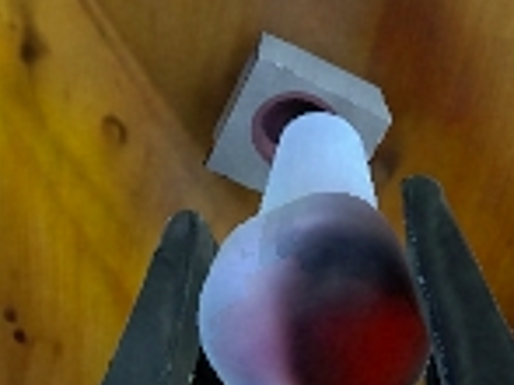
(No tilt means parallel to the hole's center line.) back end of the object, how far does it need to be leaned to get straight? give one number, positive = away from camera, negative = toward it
+10°

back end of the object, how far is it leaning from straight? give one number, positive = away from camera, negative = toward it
-10°

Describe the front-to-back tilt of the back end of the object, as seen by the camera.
Leaning toward the camera

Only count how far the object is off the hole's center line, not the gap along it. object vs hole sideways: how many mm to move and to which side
7.2 mm, left

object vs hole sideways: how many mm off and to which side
7.2 mm, right

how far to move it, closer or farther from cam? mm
farther, 7.2 mm

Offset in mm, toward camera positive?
7.2 mm

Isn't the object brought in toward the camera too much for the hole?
Yes
